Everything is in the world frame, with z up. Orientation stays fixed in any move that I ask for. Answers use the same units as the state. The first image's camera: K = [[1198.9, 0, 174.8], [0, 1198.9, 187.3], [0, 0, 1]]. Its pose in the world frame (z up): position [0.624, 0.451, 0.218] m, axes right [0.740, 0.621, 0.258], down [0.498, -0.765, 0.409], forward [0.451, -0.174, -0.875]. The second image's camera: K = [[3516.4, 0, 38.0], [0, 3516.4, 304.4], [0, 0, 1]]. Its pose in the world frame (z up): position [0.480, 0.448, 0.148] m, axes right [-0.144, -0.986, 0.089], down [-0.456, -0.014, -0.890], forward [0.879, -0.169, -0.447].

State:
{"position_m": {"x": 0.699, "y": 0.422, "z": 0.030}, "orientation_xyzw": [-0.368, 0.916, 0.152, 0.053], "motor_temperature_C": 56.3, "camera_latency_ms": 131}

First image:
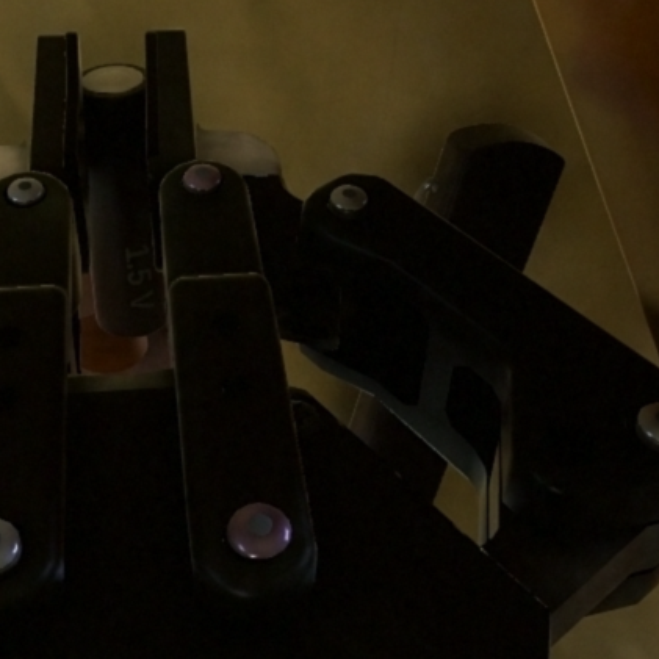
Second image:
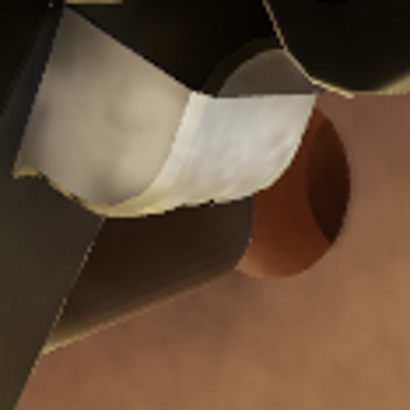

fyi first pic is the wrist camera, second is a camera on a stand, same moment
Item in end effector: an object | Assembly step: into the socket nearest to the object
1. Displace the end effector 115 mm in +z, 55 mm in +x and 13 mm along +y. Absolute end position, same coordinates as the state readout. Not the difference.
{"x": 0.754, "y": 0.435, "z": 0.145}
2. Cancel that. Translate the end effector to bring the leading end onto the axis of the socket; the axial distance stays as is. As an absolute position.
{"x": 0.695, "y": 0.417, "z": 0.033}
